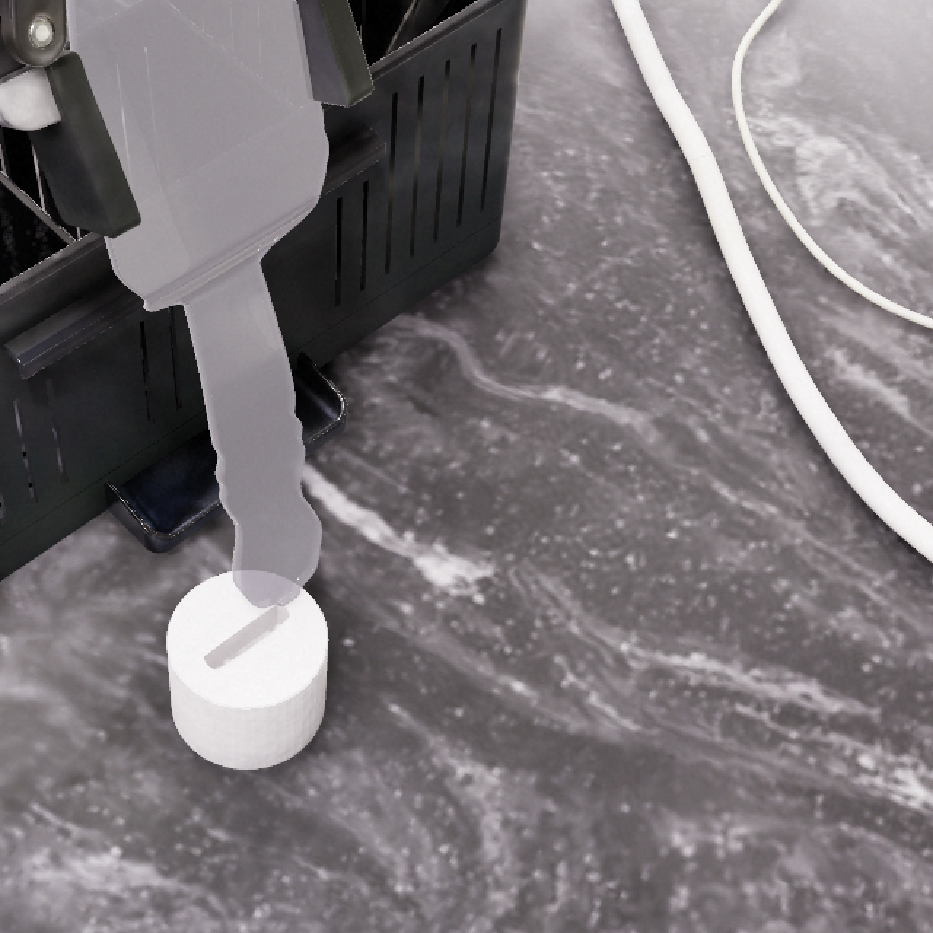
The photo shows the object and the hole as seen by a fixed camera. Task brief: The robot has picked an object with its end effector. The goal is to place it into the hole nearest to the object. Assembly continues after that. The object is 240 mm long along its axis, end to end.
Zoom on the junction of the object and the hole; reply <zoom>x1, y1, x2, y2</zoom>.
<zoom>110, 440, 530, 860</zoom>
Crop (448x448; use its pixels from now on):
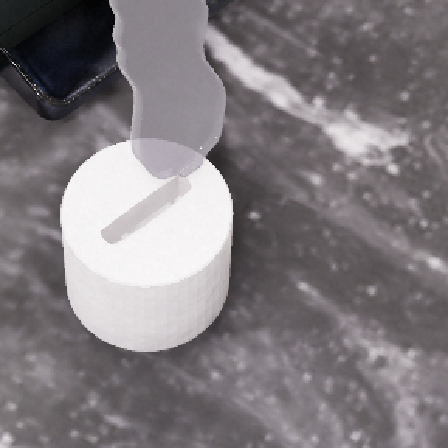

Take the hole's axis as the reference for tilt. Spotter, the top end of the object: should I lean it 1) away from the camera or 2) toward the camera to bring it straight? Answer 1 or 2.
2

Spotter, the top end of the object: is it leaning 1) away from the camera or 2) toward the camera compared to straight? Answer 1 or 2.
1

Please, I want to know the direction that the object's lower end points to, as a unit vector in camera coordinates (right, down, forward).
[0.06, 0.70, 0.71]

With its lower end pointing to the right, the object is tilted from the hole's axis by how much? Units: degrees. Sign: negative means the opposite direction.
7

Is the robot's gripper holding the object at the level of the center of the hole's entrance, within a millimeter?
Yes

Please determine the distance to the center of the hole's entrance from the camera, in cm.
52.8 cm

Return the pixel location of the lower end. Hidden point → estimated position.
[190, 171]

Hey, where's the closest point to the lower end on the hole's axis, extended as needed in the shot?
[147, 208]

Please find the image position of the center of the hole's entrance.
[147, 209]

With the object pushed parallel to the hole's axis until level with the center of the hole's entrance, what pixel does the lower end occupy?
[190, 172]

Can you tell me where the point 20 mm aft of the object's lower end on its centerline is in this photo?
[180, 116]

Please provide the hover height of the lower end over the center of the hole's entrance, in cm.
0.08 cm

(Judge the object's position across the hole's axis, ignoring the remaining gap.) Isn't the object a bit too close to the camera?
No

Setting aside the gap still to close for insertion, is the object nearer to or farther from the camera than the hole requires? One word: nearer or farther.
farther
